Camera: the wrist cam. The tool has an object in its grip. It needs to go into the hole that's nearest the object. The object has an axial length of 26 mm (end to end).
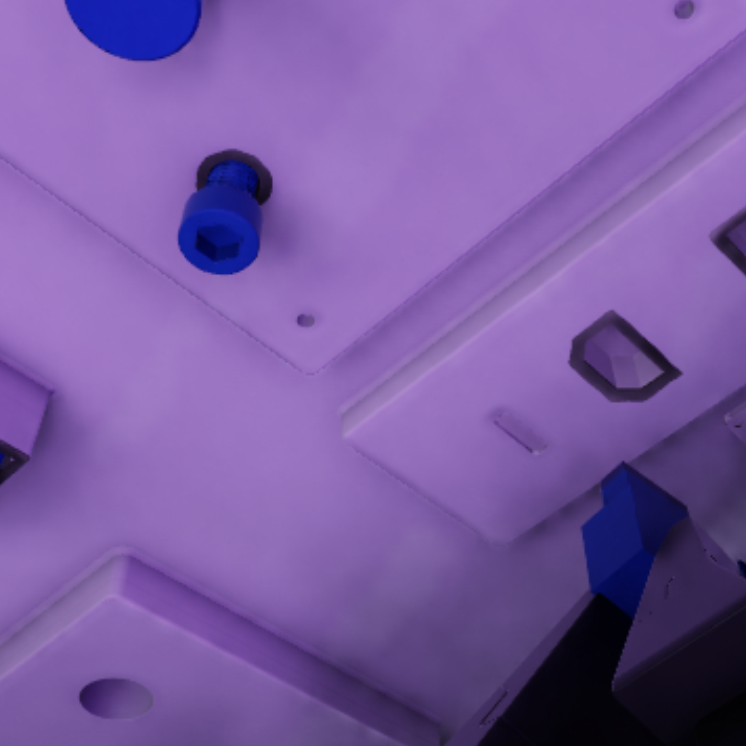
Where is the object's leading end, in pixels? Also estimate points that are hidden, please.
(640, 497)
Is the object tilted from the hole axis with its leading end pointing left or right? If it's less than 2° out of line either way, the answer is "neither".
neither
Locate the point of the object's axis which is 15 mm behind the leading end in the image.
(652, 553)
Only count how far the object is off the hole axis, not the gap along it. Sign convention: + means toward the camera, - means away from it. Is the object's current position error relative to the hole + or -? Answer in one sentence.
The error is -.
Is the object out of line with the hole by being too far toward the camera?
No
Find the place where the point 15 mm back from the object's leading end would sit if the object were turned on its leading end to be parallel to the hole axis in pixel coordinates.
(654, 559)
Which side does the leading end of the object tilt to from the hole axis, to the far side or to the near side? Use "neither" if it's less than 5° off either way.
far side
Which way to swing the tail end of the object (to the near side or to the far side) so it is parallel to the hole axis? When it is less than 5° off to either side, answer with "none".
far side
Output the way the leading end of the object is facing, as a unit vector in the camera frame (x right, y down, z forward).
[-0.08, -0.56, 0.83]
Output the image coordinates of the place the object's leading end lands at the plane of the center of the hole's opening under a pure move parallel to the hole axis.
(611, 371)
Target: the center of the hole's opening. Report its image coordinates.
(619, 363)
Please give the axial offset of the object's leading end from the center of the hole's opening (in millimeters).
36.0 mm
